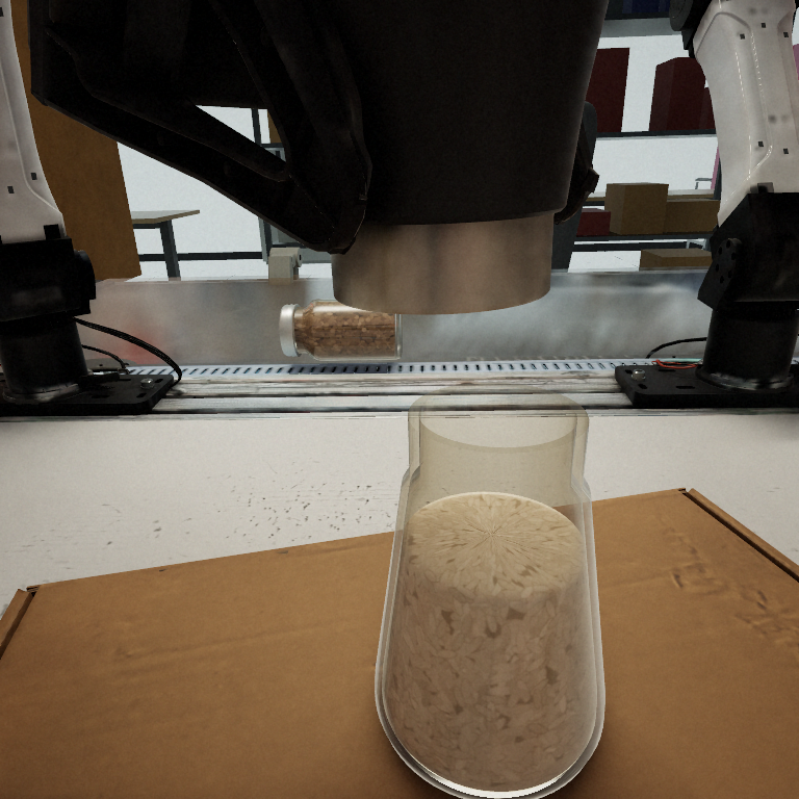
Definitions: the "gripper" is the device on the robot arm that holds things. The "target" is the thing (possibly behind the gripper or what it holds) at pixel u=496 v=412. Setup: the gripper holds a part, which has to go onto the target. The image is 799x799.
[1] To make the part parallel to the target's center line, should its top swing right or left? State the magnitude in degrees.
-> 1.0 degrees right
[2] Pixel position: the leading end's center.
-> (440, 289)
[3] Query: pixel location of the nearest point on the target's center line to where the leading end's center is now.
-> (500, 294)
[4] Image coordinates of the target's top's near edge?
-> (500, 453)
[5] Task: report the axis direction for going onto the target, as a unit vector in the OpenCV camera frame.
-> [0.03, 0.93, 0.37]
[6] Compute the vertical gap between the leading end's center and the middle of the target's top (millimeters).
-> 26.7
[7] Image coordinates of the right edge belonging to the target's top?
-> (588, 414)
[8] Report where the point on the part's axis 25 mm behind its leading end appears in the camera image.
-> (438, 167)
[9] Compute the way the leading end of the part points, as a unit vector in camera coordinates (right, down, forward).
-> [0.04, 0.93, 0.37]
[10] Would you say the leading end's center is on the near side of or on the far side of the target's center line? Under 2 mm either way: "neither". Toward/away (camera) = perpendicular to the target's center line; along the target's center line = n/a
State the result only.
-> Far side
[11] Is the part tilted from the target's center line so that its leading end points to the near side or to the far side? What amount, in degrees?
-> 0.0 degrees
